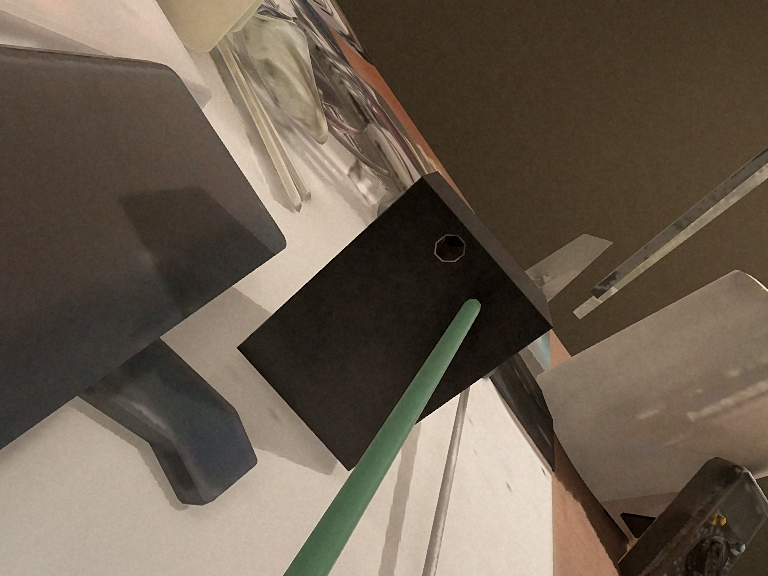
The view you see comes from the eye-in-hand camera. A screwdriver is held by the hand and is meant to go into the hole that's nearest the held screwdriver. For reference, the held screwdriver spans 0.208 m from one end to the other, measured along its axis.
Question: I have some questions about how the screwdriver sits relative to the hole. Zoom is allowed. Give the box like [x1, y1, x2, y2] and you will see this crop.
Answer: [420, 220, 610, 410]
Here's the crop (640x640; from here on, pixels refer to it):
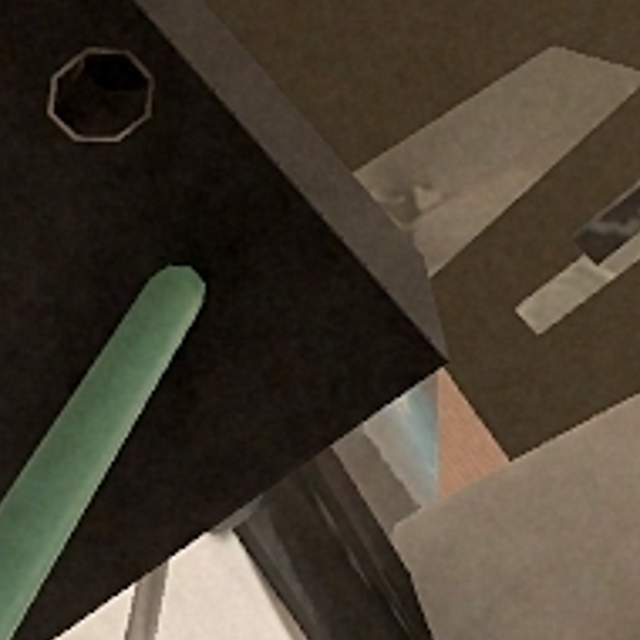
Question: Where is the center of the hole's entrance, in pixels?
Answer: (100, 96)
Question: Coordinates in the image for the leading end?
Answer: (176, 290)
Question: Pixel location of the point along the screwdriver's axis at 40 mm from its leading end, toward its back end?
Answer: (32, 526)
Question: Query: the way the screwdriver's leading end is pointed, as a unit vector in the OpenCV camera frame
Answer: [0.39, -0.36, 0.85]
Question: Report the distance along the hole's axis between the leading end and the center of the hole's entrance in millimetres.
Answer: Can't tell exactly from nearly end-on: about 0 to 8 mm. A side view would settle it.
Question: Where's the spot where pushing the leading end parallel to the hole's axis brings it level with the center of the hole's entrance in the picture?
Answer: (178, 279)
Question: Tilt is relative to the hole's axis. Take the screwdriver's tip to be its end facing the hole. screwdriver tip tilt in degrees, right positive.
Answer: 10
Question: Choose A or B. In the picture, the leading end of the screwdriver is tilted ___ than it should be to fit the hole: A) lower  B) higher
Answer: B
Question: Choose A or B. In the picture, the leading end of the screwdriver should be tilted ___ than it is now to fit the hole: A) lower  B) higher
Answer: A
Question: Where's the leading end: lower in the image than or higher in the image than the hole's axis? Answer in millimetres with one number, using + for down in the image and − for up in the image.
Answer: 16.1
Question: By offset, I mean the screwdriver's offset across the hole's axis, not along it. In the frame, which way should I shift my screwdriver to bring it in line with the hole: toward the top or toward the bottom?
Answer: top
